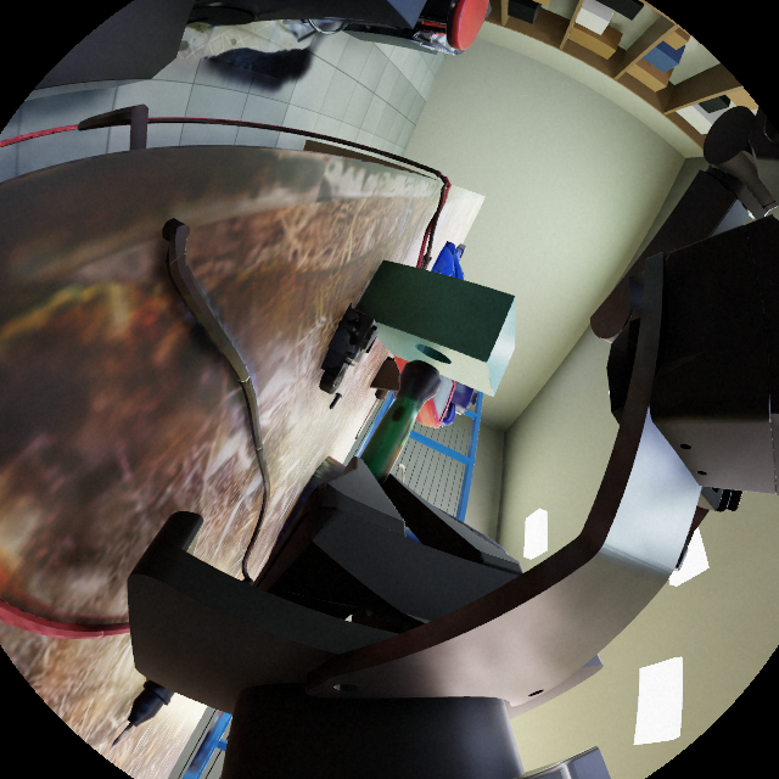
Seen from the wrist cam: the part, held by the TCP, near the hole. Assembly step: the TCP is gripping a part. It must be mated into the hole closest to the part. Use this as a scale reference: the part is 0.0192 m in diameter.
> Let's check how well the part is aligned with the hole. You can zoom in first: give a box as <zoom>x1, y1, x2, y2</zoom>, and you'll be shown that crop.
<zoom>310, 290, 520, 500</zoom>
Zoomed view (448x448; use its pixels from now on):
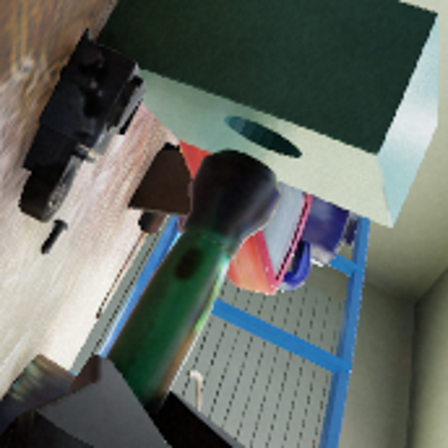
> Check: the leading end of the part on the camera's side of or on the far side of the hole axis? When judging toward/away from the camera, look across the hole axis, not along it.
Camera's side
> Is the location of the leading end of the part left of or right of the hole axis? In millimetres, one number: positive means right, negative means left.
0.1
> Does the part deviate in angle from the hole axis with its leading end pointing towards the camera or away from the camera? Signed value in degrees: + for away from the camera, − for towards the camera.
6
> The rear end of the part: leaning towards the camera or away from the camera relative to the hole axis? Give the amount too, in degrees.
Towards, 6°
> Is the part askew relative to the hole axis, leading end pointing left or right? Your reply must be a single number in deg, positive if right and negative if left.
1
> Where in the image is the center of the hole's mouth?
(262, 137)
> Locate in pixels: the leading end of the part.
(249, 165)
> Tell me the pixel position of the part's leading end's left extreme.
(217, 148)
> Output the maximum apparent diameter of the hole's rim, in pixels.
87 px
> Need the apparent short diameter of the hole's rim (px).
20 px
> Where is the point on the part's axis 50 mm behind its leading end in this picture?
(139, 369)
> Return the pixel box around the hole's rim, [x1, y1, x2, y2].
[223, 115, 302, 157]
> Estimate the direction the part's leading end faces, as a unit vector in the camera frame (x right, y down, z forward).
[0.47, -0.87, 0.17]
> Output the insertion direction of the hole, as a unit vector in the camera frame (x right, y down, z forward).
[0.45, -0.89, 0.07]
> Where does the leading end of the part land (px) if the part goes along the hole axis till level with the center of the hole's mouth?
(269, 124)
